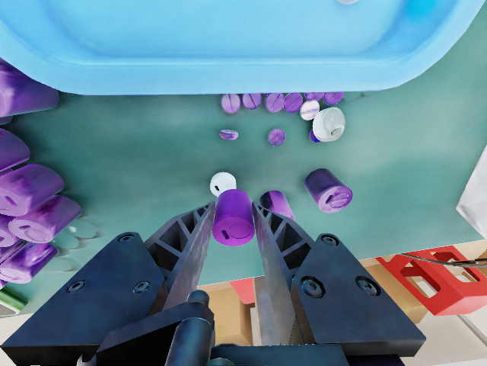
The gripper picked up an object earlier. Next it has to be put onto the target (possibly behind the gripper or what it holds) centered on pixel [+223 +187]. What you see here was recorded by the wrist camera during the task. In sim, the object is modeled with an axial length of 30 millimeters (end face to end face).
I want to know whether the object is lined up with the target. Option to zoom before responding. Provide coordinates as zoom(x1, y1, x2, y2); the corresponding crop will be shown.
zoom(180, 160, 280, 260)
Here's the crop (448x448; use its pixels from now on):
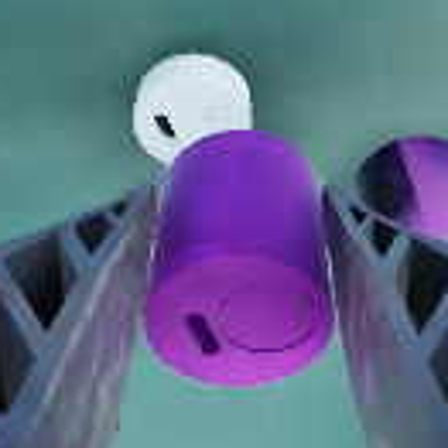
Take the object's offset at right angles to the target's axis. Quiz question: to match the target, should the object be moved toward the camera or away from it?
Toward it
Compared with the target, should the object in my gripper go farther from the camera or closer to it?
It should go closer to the camera.
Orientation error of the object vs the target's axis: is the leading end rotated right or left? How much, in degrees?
1.0 degrees right
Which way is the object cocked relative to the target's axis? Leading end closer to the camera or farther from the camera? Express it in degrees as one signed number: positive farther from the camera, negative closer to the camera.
0.2
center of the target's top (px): (192, 124)
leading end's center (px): (240, 192)
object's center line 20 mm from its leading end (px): (240, 274)
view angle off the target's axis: 34.3 degrees
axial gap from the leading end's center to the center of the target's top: 18 mm
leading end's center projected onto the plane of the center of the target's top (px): (239, 133)
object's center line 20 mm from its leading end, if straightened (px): (242, 275)
